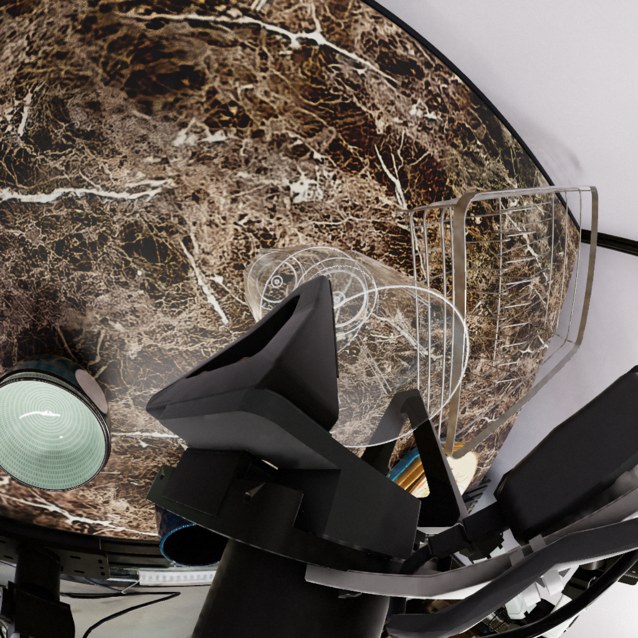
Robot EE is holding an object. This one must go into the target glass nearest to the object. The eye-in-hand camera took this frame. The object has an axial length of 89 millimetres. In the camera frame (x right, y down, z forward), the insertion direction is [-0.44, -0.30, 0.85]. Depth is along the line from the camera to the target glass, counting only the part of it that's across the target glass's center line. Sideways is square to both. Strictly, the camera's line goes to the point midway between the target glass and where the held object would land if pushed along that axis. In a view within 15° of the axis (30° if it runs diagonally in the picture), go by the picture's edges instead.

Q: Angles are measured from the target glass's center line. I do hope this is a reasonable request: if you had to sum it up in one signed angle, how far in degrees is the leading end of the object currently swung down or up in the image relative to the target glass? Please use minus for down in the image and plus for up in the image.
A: +13.9°
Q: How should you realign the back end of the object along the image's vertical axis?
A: Tilt it up
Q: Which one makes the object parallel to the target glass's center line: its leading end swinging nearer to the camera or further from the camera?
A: Nearer
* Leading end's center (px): [336, 298]
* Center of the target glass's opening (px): [318, 306]
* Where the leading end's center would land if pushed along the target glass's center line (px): [326, 293]
